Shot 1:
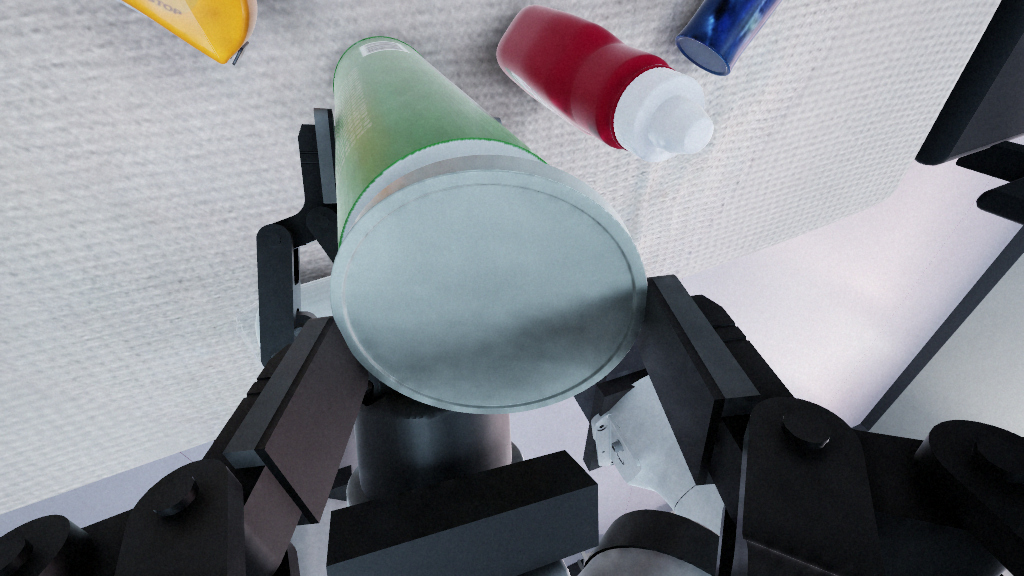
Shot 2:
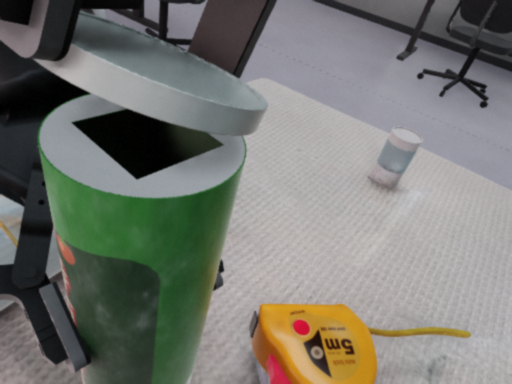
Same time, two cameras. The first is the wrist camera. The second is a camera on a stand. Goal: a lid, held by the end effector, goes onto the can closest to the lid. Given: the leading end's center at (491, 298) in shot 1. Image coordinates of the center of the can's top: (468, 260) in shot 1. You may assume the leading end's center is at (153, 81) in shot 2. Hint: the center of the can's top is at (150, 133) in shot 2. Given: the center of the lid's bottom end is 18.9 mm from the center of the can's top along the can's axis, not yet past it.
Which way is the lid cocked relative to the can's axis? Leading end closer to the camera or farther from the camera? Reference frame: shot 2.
closer
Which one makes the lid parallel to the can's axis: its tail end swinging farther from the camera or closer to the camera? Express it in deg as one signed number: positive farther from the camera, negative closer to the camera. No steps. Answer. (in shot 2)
-11.2
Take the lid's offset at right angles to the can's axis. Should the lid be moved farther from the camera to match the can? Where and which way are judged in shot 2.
Yes
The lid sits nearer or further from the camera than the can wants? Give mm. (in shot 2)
Nearer, 1 mm.
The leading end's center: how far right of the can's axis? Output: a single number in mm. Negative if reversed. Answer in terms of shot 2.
0
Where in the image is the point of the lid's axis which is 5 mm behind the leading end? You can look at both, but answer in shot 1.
(491, 311)
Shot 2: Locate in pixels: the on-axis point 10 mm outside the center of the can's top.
(151, 106)
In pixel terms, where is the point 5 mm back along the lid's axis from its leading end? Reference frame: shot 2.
(158, 65)
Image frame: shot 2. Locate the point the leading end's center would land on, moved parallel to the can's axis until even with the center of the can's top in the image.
(151, 135)
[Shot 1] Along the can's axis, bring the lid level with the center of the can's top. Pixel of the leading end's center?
(470, 256)
